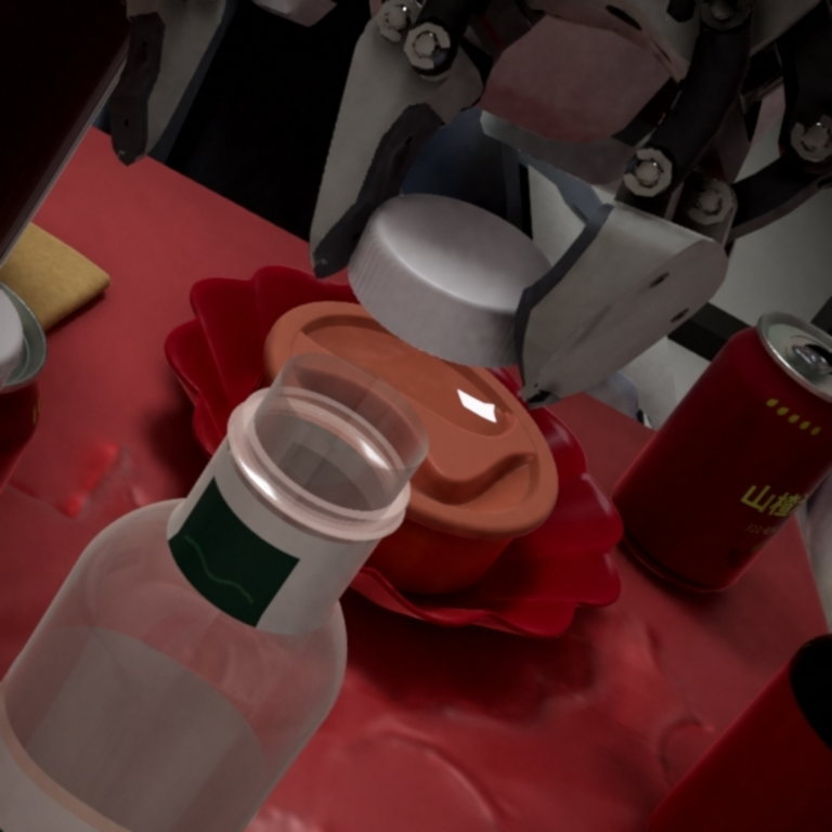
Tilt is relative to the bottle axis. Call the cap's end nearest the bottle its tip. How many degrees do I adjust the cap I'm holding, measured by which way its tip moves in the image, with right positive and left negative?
-7.6°

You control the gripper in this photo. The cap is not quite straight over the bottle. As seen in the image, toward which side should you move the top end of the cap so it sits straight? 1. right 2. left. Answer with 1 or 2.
1

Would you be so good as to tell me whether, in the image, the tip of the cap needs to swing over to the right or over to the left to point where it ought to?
It needs to swing 7.6° over to the left.

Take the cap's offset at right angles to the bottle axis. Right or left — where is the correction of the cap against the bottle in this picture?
Left

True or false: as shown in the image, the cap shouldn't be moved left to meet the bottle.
False

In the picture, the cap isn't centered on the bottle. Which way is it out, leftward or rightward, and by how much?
Rightward, 2.8 mm

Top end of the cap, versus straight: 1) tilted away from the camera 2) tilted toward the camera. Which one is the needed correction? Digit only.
1

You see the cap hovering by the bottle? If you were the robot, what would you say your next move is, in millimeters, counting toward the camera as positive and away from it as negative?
-0.9 mm

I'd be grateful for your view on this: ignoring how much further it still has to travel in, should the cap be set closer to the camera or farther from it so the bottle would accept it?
farther

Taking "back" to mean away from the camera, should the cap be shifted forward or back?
back
